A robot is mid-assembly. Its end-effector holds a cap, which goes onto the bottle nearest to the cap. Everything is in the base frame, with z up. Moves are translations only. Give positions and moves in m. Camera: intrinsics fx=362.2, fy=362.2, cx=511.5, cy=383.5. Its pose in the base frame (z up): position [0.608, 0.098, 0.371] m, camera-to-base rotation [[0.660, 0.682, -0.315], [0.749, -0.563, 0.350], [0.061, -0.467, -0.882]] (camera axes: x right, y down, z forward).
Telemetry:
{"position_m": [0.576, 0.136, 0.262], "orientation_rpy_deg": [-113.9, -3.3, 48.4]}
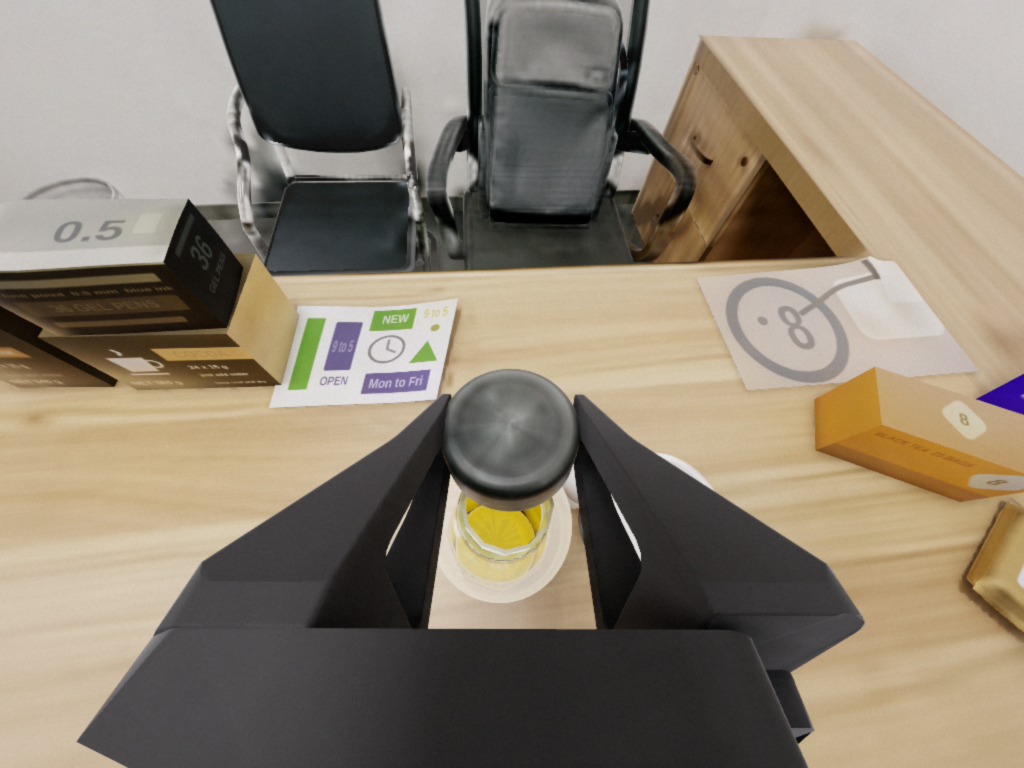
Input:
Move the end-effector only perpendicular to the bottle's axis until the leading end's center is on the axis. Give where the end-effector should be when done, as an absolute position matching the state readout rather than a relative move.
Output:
[0.586, 0.128, 0.262]
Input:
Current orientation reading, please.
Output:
[-113.9, -3.3, 48.4]
